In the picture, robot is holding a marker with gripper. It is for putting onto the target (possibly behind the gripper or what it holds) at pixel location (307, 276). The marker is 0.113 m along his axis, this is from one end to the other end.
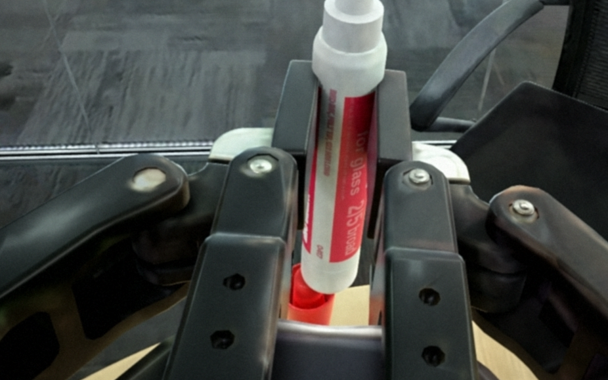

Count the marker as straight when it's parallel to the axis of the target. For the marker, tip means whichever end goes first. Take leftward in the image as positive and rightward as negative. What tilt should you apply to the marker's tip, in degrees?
-3°
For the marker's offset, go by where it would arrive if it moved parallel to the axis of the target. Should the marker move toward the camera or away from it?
toward
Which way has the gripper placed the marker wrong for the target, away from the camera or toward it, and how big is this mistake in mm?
Away from the camera, 1 mm.
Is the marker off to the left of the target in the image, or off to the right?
It's off to the right.
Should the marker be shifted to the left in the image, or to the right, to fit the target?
It should be shifted to the left.
